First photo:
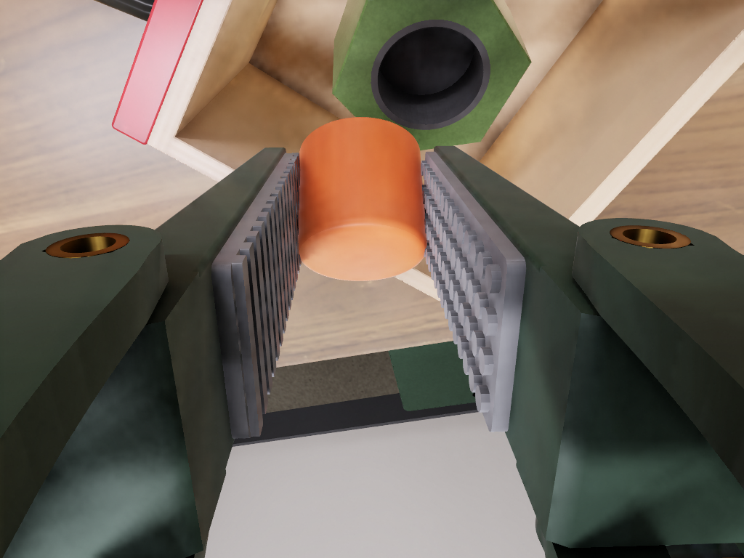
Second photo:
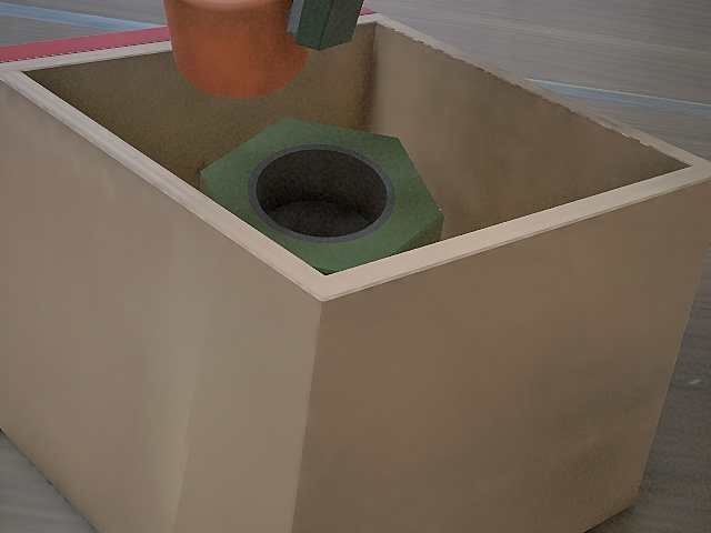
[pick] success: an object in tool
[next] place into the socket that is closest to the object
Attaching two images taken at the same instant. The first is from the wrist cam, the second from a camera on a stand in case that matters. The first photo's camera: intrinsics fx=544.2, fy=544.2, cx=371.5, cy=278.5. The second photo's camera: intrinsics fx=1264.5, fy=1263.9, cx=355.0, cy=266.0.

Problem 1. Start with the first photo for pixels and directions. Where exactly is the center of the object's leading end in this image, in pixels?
(359, 157)

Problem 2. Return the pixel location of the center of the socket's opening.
(430, 79)

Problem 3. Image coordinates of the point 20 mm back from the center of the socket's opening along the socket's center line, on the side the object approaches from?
(438, 123)

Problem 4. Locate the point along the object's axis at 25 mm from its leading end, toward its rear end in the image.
(362, 255)

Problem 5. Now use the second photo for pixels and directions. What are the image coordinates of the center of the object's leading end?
(241, 43)

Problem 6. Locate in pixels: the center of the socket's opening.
(321, 191)

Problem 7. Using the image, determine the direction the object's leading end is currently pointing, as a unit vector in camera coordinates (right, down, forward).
[0.00, 0.50, 0.86]

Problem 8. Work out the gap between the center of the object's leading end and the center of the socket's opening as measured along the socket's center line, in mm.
32 mm

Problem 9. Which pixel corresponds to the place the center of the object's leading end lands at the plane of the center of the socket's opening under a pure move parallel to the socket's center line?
(238, 167)

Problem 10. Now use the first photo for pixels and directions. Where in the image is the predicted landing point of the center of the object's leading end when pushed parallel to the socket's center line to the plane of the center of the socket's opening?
(358, 81)

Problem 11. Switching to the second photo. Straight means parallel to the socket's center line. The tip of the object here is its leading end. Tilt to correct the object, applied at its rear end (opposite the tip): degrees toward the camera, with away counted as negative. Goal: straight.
-15°

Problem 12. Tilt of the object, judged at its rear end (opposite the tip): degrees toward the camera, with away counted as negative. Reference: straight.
15°

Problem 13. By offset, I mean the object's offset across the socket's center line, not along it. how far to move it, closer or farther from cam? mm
closer, 6 mm

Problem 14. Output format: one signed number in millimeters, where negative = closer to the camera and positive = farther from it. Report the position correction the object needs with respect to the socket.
-6

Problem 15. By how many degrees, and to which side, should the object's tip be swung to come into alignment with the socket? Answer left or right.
5 degrees, left

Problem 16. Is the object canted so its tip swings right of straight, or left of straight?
Right
